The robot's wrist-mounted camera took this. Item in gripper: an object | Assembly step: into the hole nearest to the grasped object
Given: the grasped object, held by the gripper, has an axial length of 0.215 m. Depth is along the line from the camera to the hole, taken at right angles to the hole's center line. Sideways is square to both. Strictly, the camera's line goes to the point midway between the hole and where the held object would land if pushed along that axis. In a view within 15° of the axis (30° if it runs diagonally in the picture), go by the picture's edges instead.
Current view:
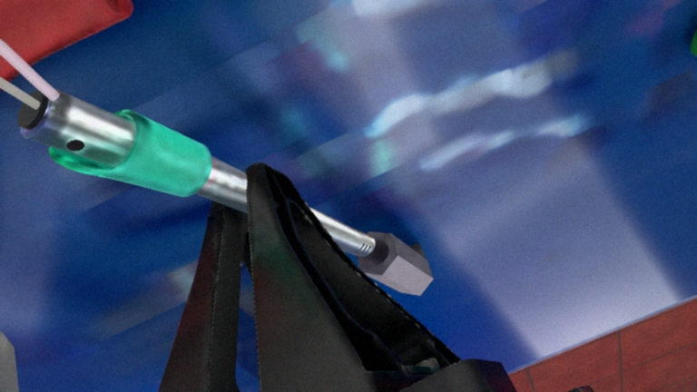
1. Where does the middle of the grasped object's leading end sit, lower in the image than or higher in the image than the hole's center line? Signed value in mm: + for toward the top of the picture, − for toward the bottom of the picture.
0.1
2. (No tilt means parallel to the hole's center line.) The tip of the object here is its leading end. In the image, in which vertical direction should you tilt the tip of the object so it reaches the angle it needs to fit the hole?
Down
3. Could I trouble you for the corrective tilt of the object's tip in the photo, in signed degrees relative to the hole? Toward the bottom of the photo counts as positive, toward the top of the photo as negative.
+4°
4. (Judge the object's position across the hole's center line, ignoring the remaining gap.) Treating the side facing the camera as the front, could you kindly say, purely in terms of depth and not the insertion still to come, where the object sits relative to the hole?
Behind it
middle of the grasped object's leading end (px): (365, 246)
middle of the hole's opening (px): (375, 252)
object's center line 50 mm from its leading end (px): (294, 217)
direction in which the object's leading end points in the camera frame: [0.48, 0.27, 0.83]
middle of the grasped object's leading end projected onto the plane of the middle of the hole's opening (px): (372, 250)
